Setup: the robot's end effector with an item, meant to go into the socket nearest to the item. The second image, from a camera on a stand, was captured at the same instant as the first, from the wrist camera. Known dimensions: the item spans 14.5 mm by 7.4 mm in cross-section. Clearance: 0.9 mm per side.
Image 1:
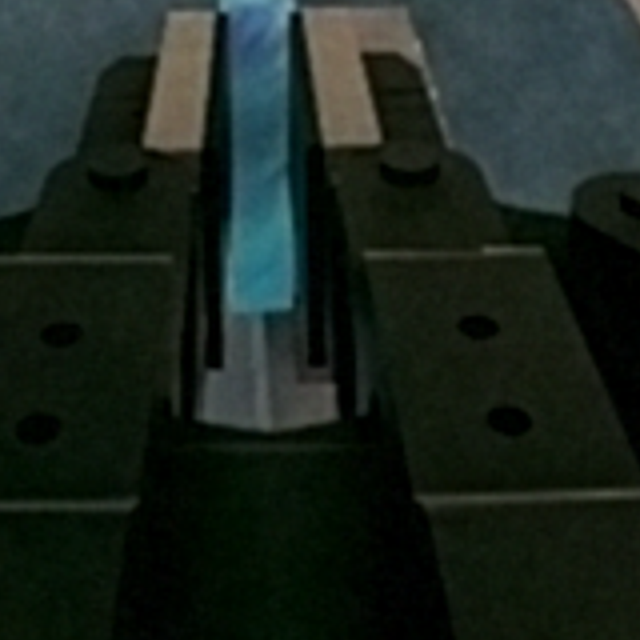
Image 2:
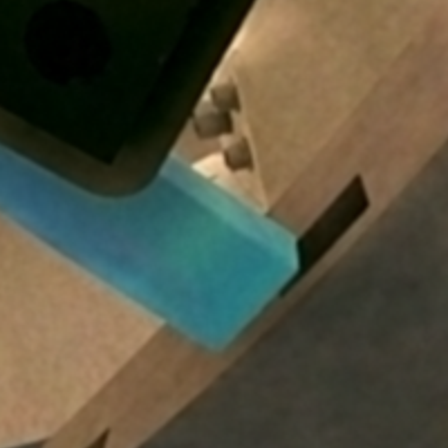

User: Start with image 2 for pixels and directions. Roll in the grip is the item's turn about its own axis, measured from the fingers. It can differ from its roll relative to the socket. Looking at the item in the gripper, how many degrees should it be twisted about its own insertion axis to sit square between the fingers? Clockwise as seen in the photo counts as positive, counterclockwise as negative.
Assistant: 4°
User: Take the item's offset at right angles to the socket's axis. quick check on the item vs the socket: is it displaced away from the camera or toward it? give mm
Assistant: toward the camera, 4.6 mm
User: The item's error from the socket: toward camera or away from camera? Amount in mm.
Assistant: Toward camera, 4.6 mm.
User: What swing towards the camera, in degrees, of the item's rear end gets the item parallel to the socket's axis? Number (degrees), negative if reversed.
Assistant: 0
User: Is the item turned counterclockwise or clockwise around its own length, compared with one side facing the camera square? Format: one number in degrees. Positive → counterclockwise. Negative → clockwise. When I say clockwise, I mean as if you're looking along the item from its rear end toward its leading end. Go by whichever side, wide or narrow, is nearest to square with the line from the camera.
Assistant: -28
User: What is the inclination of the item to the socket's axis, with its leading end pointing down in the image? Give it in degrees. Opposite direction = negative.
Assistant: 0
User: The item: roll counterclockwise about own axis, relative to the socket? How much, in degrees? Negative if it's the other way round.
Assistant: 1
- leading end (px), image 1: [257, 274]
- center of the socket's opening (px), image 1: [329, 336]
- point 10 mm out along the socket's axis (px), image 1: [330, 269]
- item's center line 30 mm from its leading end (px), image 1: [256, 64]
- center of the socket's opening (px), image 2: [320, 235]
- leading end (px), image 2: [257, 295]
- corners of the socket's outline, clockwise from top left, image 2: [359, 171], [370, 205], [279, 301], [278, 261]
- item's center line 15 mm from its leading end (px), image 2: [148, 225]
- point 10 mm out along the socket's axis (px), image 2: [256, 191]
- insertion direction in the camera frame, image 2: [0.81, 0.58, 0.06]
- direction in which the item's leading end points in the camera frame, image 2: [0.82, 0.57, 0.05]
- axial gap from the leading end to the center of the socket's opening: 4.2 mm
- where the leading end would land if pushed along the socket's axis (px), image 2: [286, 313]
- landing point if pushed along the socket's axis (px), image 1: [257, 301]
